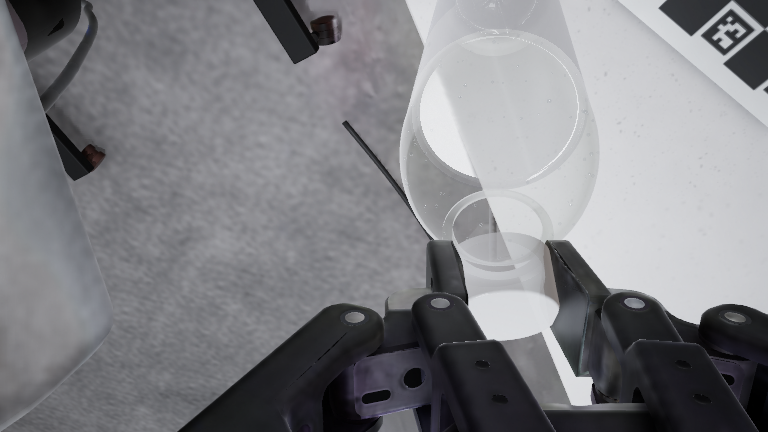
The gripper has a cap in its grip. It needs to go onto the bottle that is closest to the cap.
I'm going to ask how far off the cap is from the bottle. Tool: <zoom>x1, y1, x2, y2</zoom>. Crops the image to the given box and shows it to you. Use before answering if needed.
<zoom>380, 170, 600, 390</zoom>
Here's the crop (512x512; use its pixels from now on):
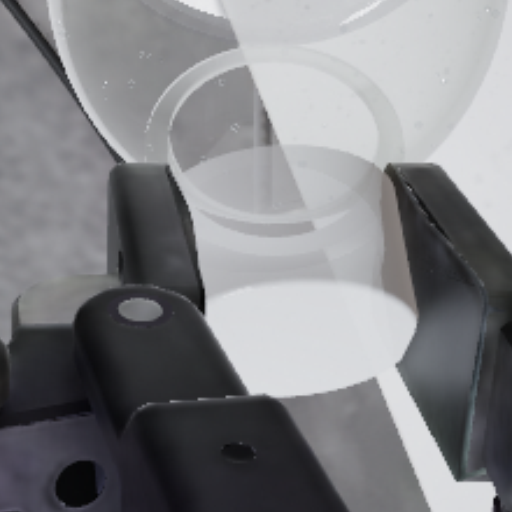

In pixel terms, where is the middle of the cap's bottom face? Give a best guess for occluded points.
[272, 213]

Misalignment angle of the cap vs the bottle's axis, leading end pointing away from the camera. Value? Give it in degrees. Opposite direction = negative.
-19

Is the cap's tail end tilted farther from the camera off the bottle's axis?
yes

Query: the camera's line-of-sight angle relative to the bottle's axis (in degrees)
37°

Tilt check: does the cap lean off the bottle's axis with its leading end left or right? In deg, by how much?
left, 6°

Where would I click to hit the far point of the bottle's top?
[272, 258]

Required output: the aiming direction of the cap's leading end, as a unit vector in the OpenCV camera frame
[0.00, -0.81, 0.59]

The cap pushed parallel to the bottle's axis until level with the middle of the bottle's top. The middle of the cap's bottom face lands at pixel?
[272, 157]

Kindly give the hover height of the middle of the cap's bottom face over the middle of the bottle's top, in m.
0.011 m

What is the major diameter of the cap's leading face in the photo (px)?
246 px

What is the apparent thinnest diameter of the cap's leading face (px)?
126 px

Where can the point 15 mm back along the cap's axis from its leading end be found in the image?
[286, 323]

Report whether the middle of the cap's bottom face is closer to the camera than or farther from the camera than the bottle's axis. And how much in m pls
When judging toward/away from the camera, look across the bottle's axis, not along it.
0.000 m
